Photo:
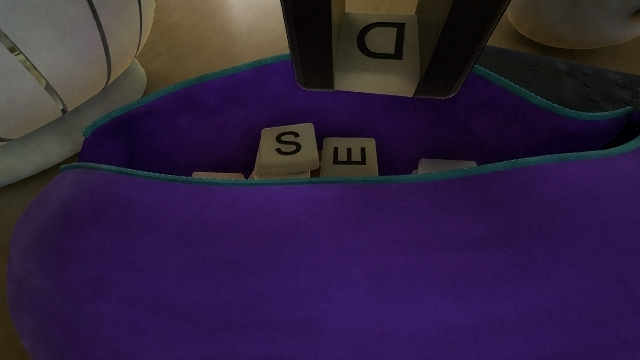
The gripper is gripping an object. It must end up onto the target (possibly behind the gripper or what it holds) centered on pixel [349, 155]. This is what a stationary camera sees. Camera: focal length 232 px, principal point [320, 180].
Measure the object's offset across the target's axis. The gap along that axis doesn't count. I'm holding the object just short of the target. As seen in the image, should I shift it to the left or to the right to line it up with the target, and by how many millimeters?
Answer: To the left, 4.4 mm
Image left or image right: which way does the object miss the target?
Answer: Image right
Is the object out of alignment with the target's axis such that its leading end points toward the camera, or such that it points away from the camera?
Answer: Away
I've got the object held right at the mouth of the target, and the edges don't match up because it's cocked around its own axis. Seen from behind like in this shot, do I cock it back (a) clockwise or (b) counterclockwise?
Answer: b
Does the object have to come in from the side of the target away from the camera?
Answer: No
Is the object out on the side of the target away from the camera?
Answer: No
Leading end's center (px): [376, 61]
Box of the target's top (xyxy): [319, 136, 379, 179]
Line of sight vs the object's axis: 52°
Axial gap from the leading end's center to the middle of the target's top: 34.0 mm
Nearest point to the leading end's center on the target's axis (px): [356, 53]
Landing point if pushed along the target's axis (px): [361, 164]
